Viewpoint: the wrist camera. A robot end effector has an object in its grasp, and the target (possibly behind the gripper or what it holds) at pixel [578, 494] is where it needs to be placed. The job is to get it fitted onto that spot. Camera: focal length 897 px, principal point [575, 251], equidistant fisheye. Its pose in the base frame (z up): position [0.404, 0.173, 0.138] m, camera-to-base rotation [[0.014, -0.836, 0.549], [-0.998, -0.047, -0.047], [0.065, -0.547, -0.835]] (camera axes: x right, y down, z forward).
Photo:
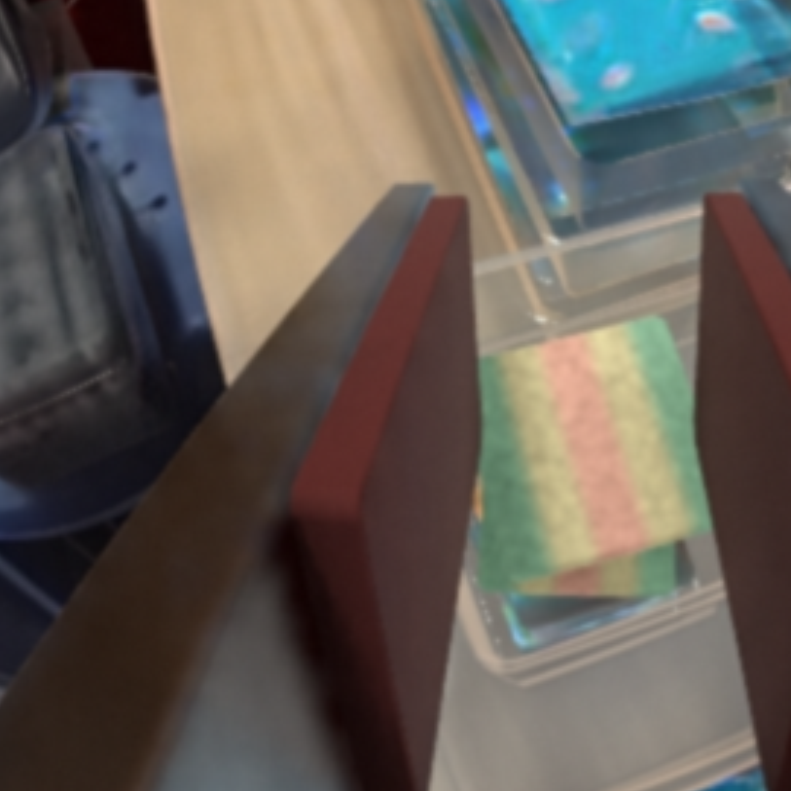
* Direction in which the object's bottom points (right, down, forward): [0.00, 0.55, 0.83]
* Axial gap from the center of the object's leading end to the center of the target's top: 15 mm
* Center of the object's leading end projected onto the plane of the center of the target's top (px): [579, 496]
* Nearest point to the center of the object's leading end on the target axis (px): [589, 447]

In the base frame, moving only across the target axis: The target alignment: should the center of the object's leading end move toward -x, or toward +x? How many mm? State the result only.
0 mm

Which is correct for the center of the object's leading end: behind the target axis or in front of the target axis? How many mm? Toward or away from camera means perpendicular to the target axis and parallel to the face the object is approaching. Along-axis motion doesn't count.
0 mm

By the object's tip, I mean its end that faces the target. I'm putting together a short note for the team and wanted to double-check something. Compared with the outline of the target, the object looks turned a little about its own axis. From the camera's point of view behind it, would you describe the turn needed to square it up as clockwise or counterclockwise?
Clockwise

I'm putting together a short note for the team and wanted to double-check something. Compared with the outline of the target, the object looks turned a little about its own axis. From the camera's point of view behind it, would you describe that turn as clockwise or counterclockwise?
Counterclockwise

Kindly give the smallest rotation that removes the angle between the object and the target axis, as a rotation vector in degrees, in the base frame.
[4, 0, 0]

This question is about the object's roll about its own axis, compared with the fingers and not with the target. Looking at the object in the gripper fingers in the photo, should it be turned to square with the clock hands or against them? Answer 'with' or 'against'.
with

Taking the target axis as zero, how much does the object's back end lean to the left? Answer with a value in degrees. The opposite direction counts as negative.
4

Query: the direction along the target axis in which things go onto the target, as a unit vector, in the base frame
[0.00, 0.00, -1.00]

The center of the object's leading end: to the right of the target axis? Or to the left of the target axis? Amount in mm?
0 mm
